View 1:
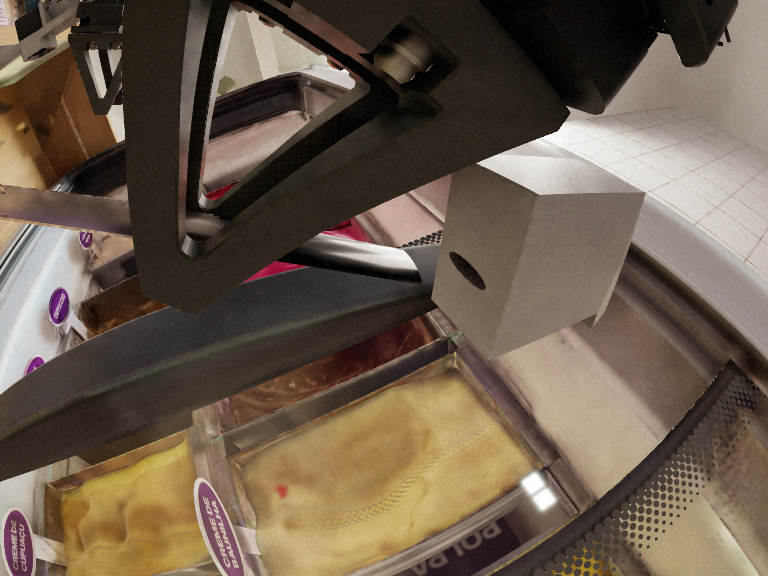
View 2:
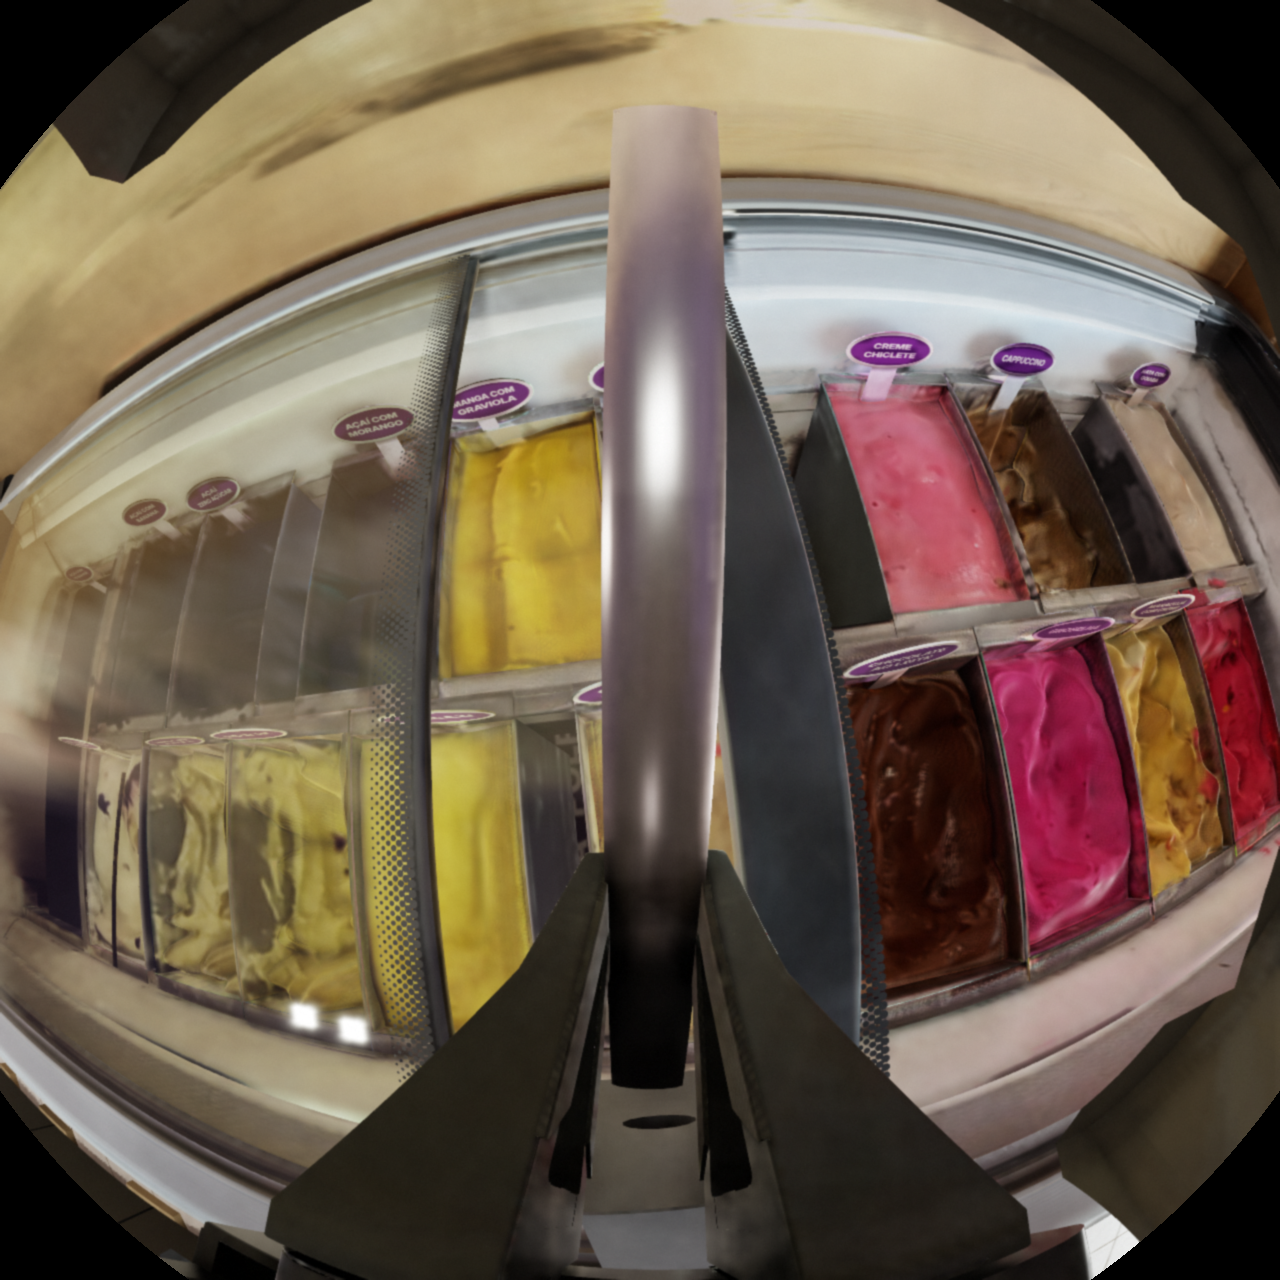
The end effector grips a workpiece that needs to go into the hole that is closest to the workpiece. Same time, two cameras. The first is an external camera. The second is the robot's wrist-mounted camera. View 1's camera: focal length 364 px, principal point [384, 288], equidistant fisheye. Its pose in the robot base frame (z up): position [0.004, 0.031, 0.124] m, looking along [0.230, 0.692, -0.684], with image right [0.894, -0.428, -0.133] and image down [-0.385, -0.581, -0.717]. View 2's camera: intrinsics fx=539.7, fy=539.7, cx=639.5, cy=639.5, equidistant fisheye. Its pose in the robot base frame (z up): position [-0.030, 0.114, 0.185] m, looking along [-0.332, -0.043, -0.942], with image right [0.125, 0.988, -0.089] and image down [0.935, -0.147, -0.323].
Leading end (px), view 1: [410, 265]
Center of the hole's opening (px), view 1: [466, 269]
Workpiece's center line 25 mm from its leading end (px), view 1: [318, 248]
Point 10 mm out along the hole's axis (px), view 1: [438, 275]
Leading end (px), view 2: [647, 1084]
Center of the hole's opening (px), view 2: [659, 1122]
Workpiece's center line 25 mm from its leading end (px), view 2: [649, 1025]
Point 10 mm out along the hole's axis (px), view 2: [653, 1097]
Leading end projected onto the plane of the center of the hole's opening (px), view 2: [658, 1136]
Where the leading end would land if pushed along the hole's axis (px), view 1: [470, 254]

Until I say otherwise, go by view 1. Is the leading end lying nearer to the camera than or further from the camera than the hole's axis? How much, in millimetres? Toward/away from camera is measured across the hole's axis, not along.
3.5 mm nearer

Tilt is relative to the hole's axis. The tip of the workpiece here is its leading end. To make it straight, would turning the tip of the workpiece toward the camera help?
Yes

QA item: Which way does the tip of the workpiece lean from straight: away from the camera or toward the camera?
The tip leans 3° away from the camera.

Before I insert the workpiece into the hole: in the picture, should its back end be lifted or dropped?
Dropped

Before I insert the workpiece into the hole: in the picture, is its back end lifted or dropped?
Lifted
